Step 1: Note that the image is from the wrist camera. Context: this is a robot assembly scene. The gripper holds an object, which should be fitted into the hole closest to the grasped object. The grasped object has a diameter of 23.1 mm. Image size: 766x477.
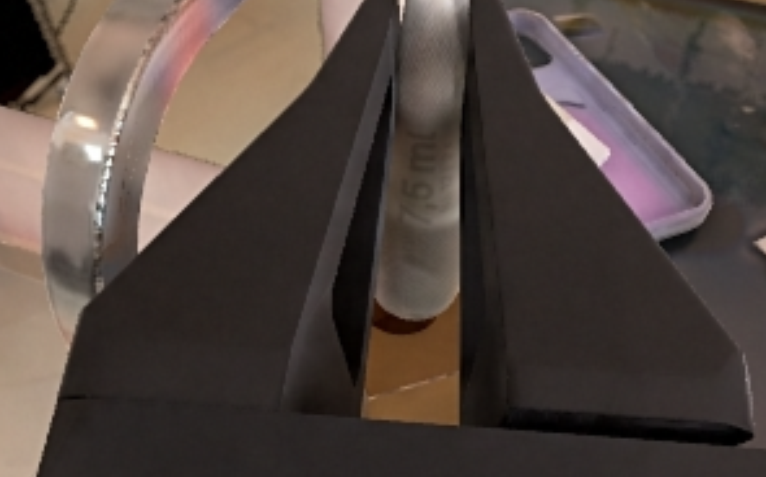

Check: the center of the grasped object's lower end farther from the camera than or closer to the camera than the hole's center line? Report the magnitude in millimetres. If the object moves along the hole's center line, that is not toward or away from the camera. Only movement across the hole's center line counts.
closer, 15.5 mm
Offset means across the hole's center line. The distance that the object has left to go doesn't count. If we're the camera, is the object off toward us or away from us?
toward us
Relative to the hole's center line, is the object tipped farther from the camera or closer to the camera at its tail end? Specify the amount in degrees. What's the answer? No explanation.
closer, 7°
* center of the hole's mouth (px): (400, 300)
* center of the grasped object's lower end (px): (414, 285)
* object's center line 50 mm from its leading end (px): (423, 154)
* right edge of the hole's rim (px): (442, 302)
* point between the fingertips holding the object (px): (434, 6)
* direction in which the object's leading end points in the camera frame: [0.01, 0.50, 0.86]
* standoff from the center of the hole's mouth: 28.4 mm
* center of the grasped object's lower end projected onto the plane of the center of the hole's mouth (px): (410, 345)
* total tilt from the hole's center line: 7°
